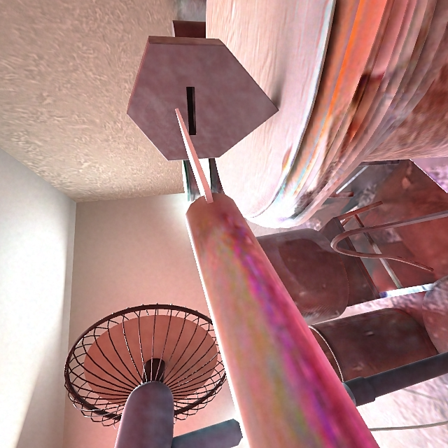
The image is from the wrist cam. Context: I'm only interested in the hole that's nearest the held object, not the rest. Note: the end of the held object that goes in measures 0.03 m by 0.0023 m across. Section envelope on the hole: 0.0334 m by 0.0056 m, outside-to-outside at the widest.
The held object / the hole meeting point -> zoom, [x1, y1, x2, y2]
[80, 40, 330, 290]
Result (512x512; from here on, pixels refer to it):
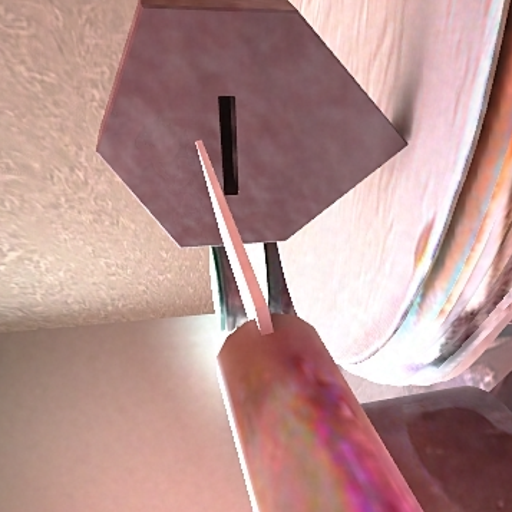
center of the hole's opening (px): [229, 149]
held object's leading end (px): [211, 189]
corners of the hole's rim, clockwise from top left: [218, 95], [235, 95], [238, 194], [224, 195]
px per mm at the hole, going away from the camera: 3.0
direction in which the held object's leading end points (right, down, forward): [-0.28, -0.65, 0.71]
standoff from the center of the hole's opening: 19.7 mm
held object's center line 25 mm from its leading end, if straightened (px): [220, 230]
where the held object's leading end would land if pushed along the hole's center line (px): [206, 163]
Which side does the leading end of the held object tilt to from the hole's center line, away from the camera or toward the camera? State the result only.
away
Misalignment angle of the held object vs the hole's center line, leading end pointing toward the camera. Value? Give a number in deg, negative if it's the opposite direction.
-7
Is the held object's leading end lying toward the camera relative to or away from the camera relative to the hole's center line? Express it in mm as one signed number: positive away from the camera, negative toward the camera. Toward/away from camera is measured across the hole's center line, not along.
2.9
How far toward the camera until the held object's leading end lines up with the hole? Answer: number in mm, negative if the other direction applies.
2.9
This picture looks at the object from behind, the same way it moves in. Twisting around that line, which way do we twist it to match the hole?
Clockwise.
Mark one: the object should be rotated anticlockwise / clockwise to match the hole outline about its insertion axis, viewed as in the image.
clockwise
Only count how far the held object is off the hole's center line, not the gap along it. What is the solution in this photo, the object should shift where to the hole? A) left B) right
B
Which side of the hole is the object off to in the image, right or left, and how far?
Left, 9.2 mm
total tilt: 8°
